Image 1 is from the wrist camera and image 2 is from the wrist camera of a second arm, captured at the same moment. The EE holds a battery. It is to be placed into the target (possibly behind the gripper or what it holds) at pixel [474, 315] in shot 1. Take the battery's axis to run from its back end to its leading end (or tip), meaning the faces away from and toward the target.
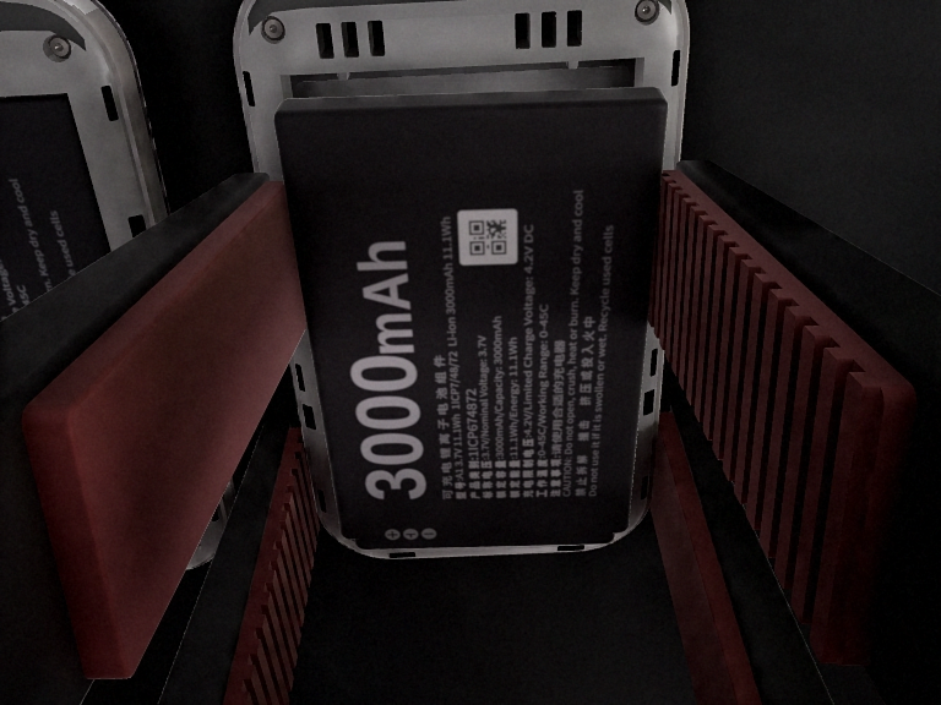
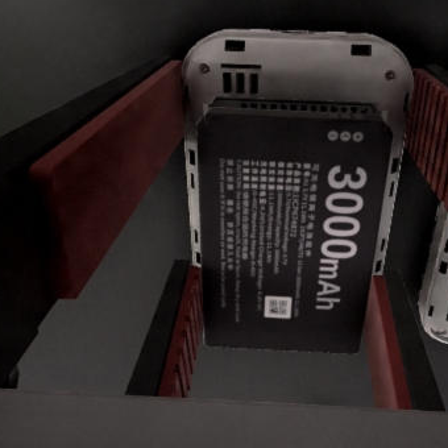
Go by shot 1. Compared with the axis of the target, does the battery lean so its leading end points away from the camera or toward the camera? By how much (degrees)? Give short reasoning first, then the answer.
If it were straight, the battery would be seen about 31° from end-on
It's seen about 34° from end-on
Its back end leans 34 - 31 = 3° away from the camera, so its leading end points toward the camera
Answer: Toward, 3°
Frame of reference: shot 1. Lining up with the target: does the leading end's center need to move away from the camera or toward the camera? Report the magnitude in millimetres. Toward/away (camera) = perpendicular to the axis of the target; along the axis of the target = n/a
0.0 mm
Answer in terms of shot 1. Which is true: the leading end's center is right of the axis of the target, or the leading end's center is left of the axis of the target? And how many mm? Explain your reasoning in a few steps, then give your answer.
Leading end at x=478, y=339, target at x=474, y=315
Gap along the axis ≈ 7.5 mm
Pushed straight in, it lands at x=477, y=315
Its miss has a component of 2.8 px right
Scale that way ≈ 6.3 px/mm
Offset = 2.8 / 6.3 = 0.4 mm
Answer: Right, 0.4 mm
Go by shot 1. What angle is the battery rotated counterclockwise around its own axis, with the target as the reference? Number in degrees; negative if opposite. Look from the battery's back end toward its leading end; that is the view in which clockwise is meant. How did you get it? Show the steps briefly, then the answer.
Across its leading end, its midline runs from x=318, y=344 to x=639, y=335
Matched to the target, that would run from x=318, y=346 to x=639, y=333
So it's rolled about 1° clockwise
Answer: -1
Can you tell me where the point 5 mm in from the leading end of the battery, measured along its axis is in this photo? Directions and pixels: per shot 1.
x=478, y=358
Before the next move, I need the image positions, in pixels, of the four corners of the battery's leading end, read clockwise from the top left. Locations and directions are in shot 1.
x=279, y=96, x=661, y=83, x=623, y=517, x=346, y=523
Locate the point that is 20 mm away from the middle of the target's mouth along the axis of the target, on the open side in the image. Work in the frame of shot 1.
x=477, y=386
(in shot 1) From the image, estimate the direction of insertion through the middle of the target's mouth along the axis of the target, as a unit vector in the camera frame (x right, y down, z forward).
[-0.02, -0.53, 0.85]
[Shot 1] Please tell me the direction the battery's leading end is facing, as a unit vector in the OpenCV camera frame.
[0.00, -0.56, 0.83]
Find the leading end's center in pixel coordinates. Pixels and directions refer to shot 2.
x=287, y=234
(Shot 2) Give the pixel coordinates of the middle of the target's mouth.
x=289, y=219
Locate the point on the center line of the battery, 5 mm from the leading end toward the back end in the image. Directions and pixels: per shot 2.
x=287, y=245
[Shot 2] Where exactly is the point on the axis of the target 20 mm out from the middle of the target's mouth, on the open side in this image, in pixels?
x=288, y=265
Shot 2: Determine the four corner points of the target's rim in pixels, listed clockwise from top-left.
x=201, y=93, x=390, y=100, x=358, y=317, x=212, y=309
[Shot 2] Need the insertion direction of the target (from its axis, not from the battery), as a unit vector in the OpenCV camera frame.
[0.04, -0.41, 0.91]
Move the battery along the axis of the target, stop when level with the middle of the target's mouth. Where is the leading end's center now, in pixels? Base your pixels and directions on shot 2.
x=288, y=219
